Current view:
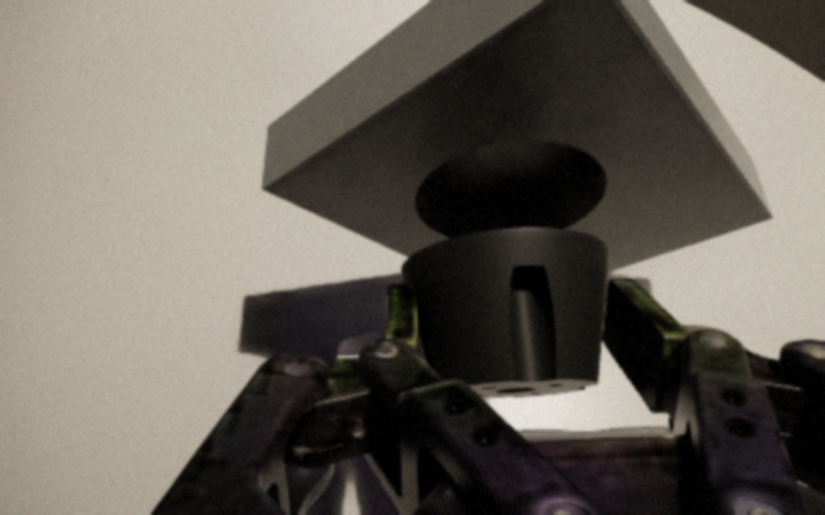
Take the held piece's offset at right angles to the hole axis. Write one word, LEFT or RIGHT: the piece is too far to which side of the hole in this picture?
LEFT
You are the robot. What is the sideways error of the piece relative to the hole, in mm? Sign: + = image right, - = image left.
-4.6 mm
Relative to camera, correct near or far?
Far
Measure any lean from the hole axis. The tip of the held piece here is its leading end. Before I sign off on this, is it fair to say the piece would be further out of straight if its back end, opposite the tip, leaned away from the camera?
Yes
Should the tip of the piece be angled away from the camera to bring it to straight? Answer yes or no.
yes
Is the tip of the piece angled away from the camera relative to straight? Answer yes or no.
no
